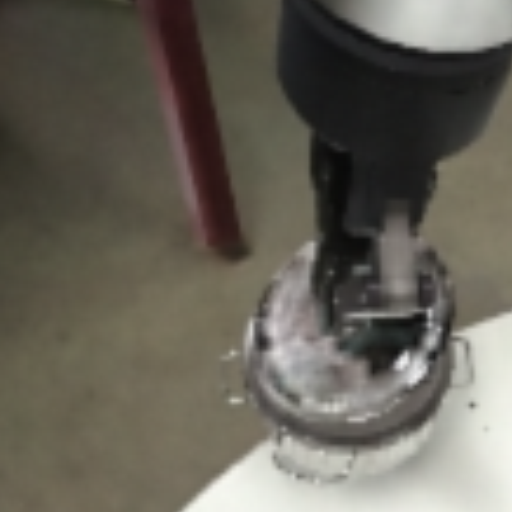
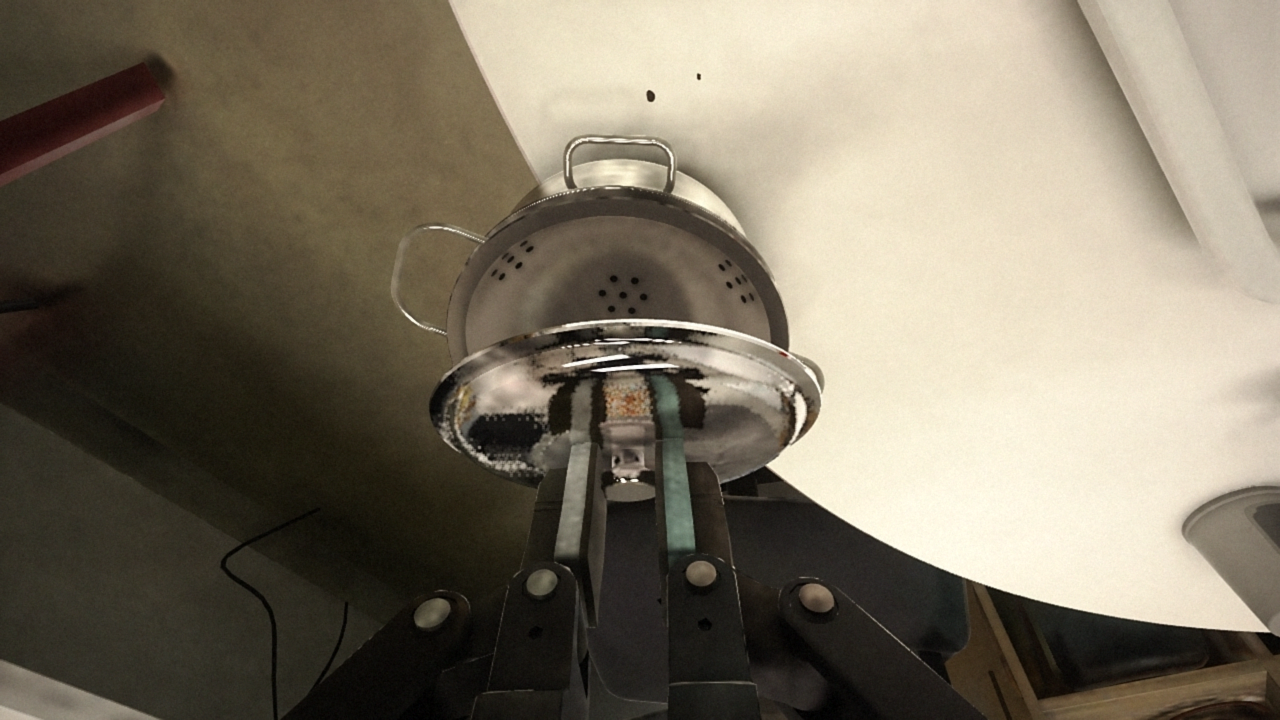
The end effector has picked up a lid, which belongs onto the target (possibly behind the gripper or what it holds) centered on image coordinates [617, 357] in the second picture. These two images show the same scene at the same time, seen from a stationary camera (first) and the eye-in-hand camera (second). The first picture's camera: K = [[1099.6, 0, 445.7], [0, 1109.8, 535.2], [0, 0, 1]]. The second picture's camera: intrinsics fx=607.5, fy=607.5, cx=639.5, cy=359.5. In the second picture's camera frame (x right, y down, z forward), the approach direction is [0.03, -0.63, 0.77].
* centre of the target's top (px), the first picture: [348, 351]
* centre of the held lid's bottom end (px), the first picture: [350, 322]
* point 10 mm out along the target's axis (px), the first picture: [347, 339]
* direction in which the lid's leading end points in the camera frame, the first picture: [0.30, 0.30, 0.90]
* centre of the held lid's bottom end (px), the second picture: [627, 423]
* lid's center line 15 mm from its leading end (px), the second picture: [628, 479]
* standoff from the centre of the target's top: 0.0287 m
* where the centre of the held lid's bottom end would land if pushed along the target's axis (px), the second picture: [631, 353]
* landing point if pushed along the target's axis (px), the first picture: [352, 358]
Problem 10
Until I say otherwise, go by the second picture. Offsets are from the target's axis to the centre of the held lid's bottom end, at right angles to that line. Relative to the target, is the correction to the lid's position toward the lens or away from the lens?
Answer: Away from the lens
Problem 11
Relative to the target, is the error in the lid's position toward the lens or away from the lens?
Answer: Toward the lens
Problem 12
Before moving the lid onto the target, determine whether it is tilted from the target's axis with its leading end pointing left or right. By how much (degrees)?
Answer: left, 5 degrees
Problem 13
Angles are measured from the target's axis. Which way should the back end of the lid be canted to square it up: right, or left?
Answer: It should be canted left.
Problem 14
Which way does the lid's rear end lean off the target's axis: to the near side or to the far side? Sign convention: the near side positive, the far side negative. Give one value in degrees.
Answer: -21
